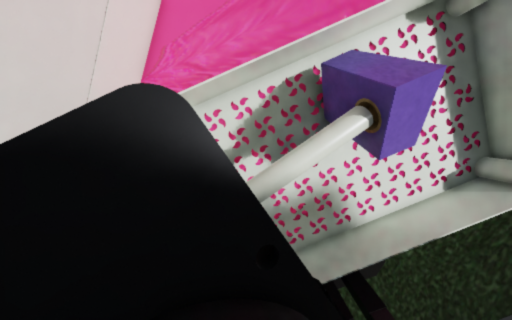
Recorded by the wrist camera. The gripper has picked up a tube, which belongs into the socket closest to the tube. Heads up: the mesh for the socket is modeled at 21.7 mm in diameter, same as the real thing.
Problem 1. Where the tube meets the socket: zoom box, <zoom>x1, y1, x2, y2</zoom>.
<zoom>260, 50, 410, 200</zoom>
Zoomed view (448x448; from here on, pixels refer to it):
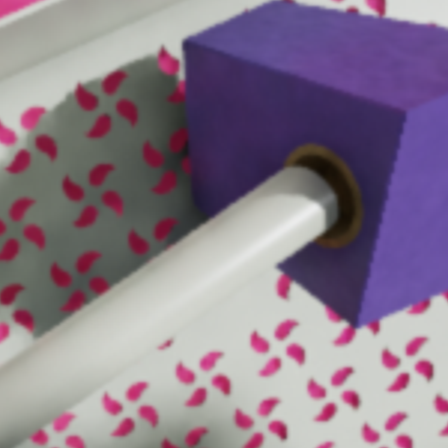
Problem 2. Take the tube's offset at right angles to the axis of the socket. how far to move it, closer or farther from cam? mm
farther, 2.9 mm
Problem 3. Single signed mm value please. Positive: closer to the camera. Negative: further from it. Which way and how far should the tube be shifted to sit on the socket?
-2.9
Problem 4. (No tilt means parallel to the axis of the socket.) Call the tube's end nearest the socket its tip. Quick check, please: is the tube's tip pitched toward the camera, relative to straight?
No
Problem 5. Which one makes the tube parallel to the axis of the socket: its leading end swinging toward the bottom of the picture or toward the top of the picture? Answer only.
Down
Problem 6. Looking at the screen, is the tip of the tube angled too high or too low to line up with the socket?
Too high
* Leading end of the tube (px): [304, 199]
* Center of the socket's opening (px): [318, 197]
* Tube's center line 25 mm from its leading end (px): [220, 257]
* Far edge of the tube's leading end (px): [282, 209]
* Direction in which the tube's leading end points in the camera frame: [0.82, -0.57, 0.04]
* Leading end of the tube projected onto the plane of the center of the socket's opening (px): [324, 190]
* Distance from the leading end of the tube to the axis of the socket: 3.1 mm
